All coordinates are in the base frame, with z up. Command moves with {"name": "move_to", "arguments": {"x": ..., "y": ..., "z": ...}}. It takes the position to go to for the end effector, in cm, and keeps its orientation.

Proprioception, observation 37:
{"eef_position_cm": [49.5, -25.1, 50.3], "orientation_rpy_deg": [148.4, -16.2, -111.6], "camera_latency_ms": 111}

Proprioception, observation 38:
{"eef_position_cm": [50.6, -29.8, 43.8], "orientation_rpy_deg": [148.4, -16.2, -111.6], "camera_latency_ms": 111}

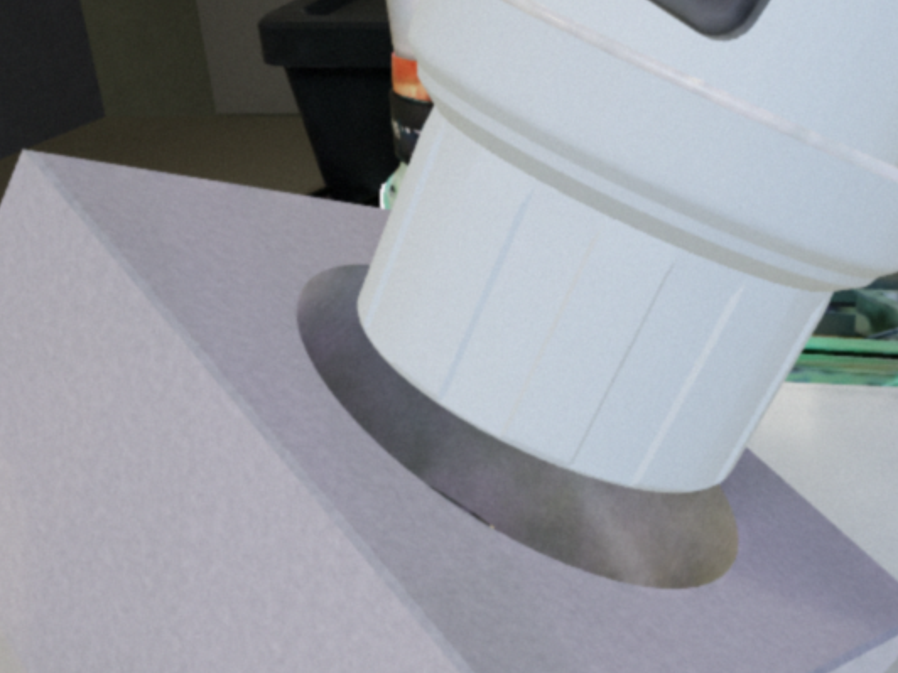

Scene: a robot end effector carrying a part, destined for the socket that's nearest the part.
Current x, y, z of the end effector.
[50.6, -29.8, 43.8]
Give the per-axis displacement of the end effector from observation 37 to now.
[1.1, -4.7, -6.5]
